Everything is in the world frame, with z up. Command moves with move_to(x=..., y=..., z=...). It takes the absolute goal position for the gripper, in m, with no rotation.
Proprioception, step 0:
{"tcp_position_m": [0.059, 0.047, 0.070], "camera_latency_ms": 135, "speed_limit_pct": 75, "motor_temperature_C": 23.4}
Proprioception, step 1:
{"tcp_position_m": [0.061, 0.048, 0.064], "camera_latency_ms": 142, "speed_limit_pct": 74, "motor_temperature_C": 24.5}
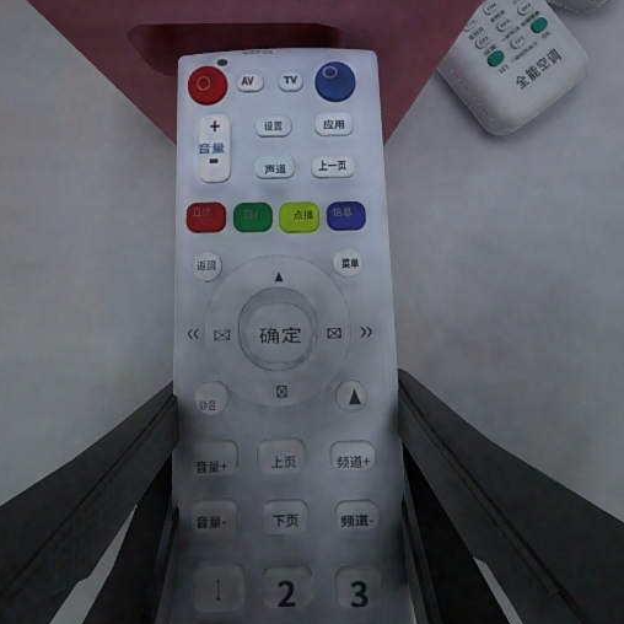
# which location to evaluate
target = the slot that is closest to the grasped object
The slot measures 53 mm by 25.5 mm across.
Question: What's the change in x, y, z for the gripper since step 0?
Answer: [0.002, 0.001, -0.006]

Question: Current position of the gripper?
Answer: [0.061, 0.048, 0.064]
